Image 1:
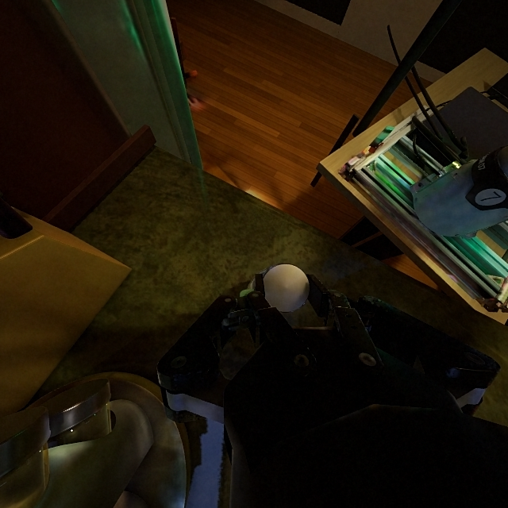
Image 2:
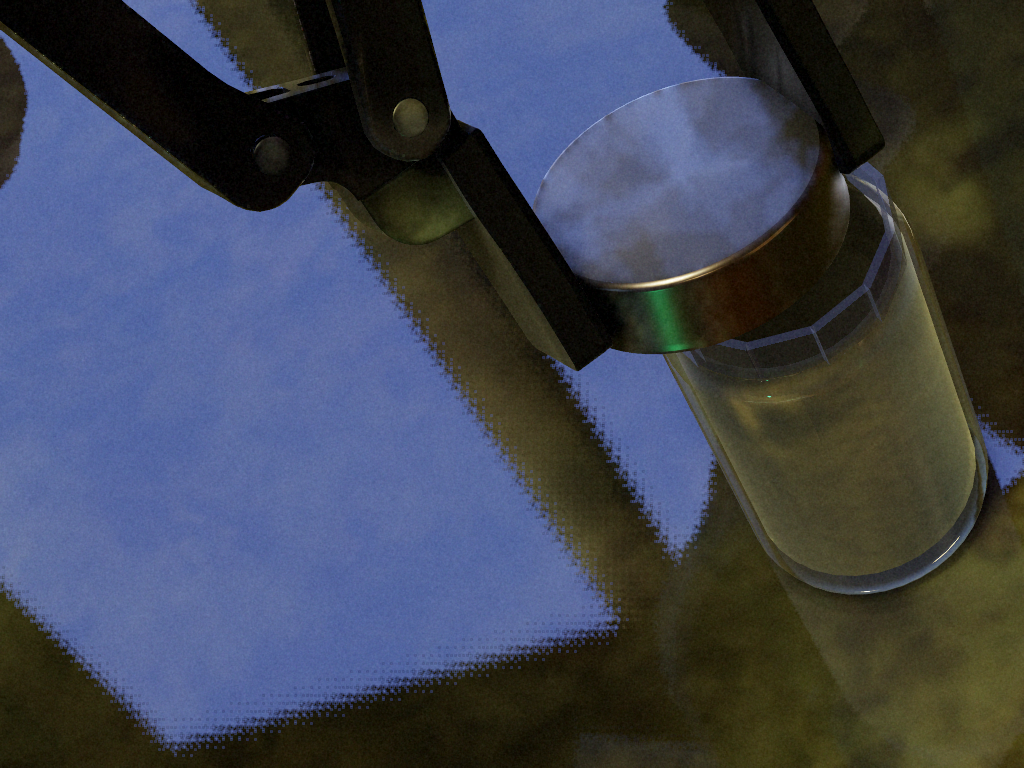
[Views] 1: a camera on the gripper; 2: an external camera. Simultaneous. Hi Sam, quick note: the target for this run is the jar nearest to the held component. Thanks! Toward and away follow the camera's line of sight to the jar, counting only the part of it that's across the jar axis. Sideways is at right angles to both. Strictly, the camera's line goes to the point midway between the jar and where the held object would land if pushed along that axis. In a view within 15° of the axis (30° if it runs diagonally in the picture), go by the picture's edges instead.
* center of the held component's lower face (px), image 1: (283, 286)
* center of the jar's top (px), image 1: (272, 286)
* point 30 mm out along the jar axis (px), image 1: (280, 281)
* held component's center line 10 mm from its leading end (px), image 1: (285, 287)
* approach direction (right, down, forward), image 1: [-0.11, 0.29, 0.95]
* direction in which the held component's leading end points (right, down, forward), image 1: [0.00, 0.09, 1.00]
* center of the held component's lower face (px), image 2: (700, 242)
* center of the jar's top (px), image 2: (763, 236)
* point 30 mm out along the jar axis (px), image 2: (710, 115)
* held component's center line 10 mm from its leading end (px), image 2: (680, 191)
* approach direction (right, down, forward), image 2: [0.32, 0.50, 0.80]
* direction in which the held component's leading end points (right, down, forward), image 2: [0.34, 0.68, 0.65]
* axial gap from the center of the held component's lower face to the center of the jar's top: 7 mm
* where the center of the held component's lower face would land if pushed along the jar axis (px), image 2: (713, 268)
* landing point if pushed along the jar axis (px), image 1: (281, 287)

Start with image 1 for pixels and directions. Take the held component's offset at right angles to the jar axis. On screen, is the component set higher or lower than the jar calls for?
lower

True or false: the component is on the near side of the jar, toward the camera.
False

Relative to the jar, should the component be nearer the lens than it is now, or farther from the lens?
Nearer

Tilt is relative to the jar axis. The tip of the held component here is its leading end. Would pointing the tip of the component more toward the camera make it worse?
No

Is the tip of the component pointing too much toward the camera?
No
